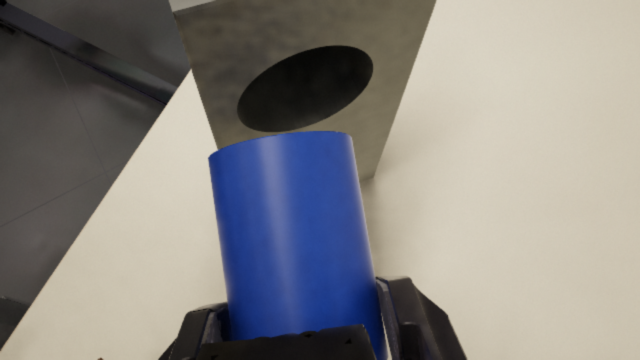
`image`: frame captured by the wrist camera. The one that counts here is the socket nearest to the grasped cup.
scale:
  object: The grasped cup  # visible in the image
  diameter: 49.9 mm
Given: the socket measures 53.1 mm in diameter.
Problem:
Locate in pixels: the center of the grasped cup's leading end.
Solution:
(280,149)
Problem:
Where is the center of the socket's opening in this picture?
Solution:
(306,93)
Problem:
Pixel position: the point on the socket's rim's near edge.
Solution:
(294,54)
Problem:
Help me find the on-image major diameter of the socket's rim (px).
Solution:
145
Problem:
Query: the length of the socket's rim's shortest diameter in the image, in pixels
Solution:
71
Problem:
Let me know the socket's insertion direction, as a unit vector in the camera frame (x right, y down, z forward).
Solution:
[-0.35, -0.87, 0.34]
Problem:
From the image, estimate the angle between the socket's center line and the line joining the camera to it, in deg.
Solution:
61
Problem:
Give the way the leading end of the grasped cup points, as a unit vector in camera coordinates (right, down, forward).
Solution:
[-0.16, -0.98, 0.12]
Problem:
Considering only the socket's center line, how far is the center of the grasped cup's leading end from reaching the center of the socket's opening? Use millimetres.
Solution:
19.6 mm
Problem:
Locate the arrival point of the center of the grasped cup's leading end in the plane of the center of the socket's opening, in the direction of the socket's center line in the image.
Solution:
(263,103)
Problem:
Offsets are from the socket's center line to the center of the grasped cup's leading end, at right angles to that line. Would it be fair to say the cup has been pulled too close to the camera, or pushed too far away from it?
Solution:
pulled
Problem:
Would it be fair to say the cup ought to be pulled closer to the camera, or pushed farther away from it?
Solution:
pushed
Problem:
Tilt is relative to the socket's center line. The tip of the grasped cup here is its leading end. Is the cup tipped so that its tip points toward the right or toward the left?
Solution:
Its tip points toward the right.
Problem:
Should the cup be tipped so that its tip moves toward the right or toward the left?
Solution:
Its tip should move toward the left.
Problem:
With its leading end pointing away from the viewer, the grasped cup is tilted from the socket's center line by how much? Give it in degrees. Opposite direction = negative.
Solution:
-13
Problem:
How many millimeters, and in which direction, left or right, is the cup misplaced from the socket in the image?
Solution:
16.1 mm, left
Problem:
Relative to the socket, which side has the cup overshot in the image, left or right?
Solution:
Left
